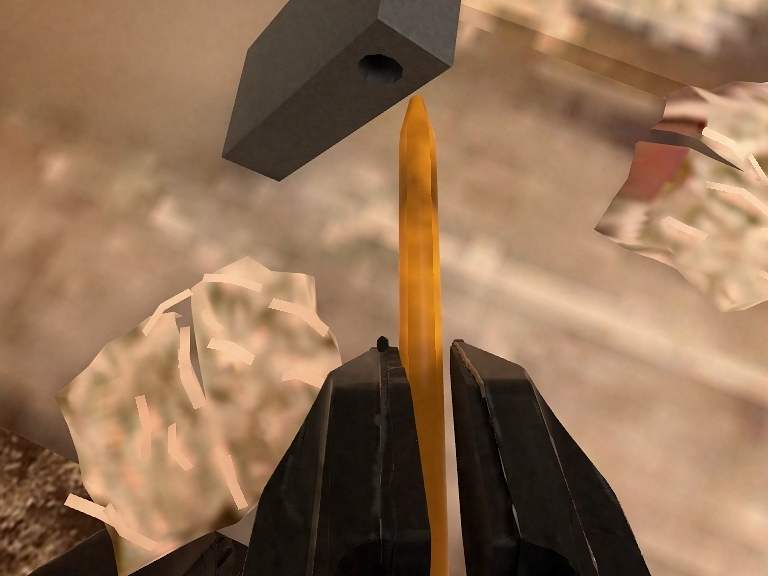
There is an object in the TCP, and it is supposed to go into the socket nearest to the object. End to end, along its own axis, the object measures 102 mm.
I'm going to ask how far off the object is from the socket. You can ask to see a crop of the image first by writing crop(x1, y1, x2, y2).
crop(300, 0, 530, 230)
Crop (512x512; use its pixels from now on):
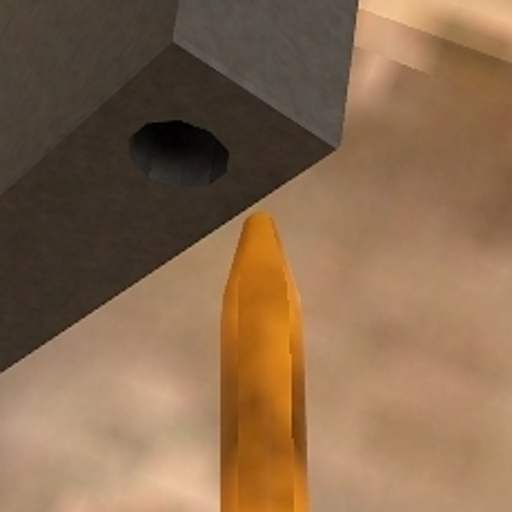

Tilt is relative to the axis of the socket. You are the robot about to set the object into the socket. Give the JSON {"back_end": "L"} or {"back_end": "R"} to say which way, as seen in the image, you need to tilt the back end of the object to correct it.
{"back_end": "L"}

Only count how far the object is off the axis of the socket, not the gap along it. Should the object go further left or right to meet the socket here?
left

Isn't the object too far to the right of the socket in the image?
Yes
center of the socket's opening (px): (178, 155)

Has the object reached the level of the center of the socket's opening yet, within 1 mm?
no
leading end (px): (259, 216)
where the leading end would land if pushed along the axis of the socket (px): (265, 172)

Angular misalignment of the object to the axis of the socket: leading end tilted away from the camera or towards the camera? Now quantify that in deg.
4° away

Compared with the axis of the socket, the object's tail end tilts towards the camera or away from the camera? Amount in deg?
4° towards
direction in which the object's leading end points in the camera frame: [0.01, -0.94, 0.34]
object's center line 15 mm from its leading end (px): (261, 351)
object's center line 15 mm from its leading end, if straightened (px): (239, 354)
